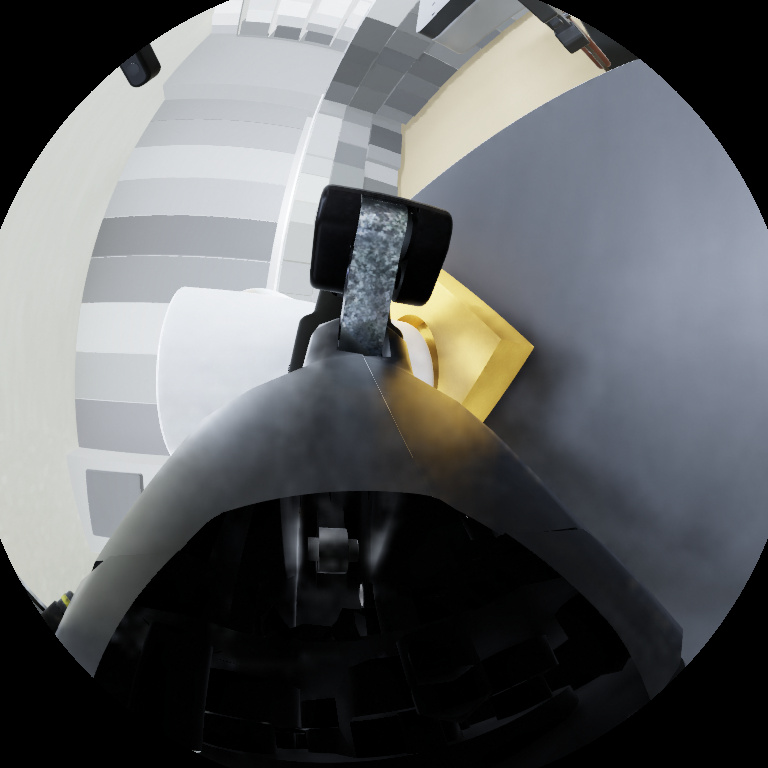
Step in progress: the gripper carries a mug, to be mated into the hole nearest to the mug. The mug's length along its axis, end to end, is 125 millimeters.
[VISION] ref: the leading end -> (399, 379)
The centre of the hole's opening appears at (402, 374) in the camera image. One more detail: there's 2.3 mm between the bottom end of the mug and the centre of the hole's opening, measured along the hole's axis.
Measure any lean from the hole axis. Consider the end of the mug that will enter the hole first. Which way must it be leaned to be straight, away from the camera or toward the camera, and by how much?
Toward the camera, 3°
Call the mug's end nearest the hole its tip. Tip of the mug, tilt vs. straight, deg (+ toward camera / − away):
-3°
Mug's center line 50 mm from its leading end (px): (319, 377)
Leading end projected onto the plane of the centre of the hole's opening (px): (403, 379)
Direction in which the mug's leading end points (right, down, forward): [0.88, 0.02, 0.47]
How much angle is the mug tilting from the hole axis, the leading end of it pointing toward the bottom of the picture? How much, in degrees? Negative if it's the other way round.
-1
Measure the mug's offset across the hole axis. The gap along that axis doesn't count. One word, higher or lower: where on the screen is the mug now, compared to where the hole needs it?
lower
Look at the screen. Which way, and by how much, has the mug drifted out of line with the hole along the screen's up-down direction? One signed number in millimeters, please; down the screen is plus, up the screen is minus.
+3 mm
